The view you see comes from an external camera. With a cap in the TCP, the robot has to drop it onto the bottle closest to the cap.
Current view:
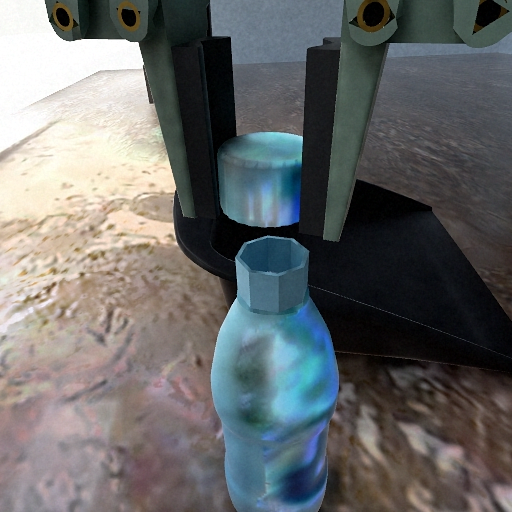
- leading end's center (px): [267, 203]
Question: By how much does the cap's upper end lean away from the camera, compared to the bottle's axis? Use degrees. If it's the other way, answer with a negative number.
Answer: -1
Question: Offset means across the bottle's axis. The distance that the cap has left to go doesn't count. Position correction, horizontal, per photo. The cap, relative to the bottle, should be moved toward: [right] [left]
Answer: Right
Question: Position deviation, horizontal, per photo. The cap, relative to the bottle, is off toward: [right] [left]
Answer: Left
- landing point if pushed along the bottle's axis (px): [268, 250]
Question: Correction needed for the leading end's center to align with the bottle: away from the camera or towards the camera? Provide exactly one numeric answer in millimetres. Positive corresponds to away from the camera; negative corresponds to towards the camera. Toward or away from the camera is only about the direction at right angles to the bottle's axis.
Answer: -2
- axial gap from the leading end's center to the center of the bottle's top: 19 mm
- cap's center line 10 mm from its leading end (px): [267, 175]
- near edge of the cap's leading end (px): [267, 228]
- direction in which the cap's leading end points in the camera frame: [0.02, 0.82, 0.57]
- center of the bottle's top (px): [272, 254]
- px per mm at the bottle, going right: 2.8
